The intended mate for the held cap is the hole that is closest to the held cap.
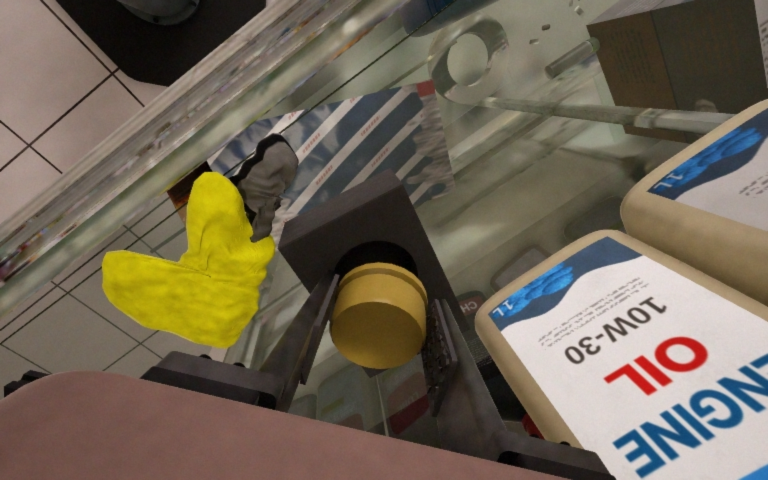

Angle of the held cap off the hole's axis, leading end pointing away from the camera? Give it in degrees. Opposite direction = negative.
-3

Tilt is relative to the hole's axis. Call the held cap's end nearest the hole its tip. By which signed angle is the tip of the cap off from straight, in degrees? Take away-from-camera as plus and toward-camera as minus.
-3°

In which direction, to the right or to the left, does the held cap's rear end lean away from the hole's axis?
Left

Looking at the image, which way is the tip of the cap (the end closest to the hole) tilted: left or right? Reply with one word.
right
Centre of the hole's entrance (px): (375, 280)
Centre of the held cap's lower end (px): (381, 300)
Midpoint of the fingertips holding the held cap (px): (380, 308)
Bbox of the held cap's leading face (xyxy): [336, 262, 427, 334]
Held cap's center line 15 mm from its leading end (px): (378, 321)
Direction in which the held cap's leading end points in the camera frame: [0.08, -0.49, 0.87]
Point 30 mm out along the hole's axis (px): (384, 312)
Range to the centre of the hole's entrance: 19.2 cm
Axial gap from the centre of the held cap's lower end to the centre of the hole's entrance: 20 mm
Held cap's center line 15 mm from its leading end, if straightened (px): (386, 319)
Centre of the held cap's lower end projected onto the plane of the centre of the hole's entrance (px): (376, 280)
